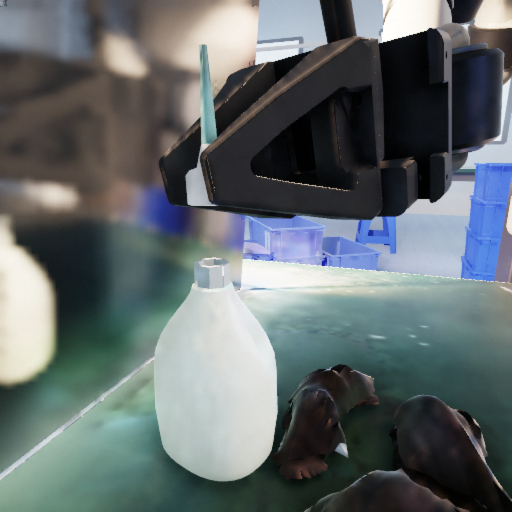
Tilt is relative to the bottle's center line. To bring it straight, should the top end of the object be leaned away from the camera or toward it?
Lean it 3 degrees toward the camera.

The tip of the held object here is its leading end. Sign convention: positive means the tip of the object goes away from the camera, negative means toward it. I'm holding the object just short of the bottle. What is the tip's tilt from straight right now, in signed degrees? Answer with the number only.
-3

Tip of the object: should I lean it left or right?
Left.

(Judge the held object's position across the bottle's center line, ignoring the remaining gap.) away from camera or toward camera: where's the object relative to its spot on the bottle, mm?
toward camera, 4.6 mm

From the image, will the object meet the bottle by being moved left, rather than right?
Yes

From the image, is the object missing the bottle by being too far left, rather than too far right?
No
